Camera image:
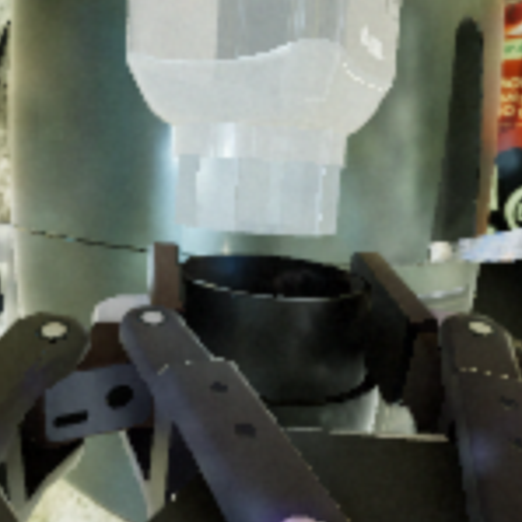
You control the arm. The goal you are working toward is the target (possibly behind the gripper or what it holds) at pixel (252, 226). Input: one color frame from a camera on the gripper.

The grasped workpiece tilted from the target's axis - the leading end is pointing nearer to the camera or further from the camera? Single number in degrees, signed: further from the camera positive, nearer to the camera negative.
-5

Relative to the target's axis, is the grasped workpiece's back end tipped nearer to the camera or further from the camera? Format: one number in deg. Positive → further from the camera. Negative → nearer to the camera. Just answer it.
5

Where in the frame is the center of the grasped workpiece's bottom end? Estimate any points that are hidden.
(270, 272)

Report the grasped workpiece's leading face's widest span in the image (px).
196 px

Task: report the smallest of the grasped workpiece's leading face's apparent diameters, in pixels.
42 px

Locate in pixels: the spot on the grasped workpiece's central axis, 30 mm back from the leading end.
(262, 388)

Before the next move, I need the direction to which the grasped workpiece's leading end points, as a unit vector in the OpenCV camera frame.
[0.04, -0.99, -0.15]

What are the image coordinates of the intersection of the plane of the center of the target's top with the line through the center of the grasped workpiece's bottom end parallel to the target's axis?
(273, 231)

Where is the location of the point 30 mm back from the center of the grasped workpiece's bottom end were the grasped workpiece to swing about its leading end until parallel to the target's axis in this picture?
(262, 392)

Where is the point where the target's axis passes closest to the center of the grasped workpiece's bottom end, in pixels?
(249, 265)

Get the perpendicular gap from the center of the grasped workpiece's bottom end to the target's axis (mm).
10.8 mm
